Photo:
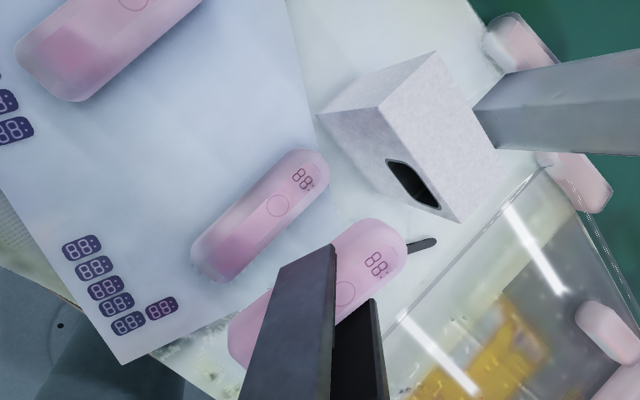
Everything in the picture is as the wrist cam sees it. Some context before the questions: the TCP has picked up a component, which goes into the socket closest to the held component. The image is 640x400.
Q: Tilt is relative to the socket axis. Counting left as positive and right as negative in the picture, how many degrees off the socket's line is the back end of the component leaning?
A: 6.8°

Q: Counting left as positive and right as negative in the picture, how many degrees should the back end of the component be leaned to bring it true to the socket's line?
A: -6.8°

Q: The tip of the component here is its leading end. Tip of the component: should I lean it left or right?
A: Left.

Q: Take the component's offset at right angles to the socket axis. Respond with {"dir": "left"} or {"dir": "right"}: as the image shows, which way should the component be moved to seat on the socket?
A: {"dir": "left"}

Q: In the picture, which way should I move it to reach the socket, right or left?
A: left
